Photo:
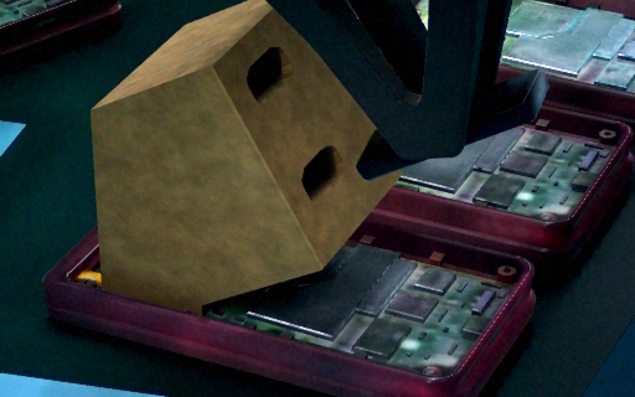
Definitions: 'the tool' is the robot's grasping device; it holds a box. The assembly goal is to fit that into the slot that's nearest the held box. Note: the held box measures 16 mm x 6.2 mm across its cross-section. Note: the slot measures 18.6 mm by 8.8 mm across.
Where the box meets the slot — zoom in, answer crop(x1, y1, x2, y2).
crop(300, 30, 630, 360)
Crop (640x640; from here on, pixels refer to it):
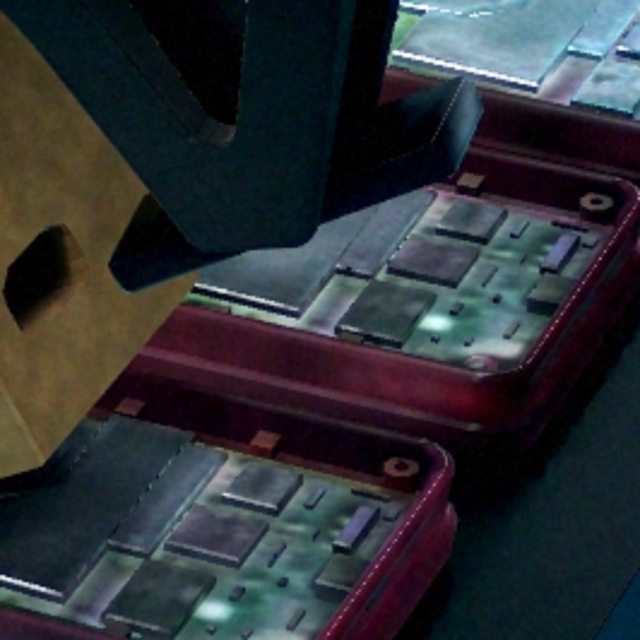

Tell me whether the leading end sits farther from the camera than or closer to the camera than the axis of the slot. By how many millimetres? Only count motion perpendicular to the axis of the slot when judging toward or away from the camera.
0.2 mm closer

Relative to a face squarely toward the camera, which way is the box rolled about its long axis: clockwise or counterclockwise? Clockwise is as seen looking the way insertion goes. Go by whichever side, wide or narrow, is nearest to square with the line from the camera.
Counterclockwise

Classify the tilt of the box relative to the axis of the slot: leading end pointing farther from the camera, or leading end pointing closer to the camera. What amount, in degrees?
3 degrees closer

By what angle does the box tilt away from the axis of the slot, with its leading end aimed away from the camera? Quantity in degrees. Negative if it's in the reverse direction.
-3

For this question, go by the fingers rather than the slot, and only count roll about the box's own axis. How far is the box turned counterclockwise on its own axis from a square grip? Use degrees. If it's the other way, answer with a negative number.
7

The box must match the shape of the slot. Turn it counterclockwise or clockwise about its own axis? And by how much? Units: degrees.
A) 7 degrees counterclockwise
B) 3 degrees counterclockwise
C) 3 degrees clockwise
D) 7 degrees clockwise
D

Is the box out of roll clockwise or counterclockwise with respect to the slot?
Counterclockwise

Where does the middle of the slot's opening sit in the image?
(44, 277)

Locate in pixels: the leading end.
(130, 246)

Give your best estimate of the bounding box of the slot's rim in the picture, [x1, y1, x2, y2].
[4, 224, 87, 338]

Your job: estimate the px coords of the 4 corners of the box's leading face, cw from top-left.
(138, 192), (161, 228), (123, 302), (99, 265)

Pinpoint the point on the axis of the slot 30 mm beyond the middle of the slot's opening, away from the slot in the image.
(248, 211)

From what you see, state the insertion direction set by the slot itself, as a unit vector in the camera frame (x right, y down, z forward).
[-0.78, 0.25, 0.58]

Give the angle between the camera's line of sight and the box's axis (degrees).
60

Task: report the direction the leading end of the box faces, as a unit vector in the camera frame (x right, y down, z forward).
[-0.80, 0.29, 0.52]

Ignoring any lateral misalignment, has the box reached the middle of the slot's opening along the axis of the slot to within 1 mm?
No

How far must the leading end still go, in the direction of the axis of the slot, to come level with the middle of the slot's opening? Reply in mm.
13.2 mm

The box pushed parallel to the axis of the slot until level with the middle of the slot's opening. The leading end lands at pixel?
(42, 275)

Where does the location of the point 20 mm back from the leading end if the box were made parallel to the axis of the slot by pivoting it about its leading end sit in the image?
(269, 201)
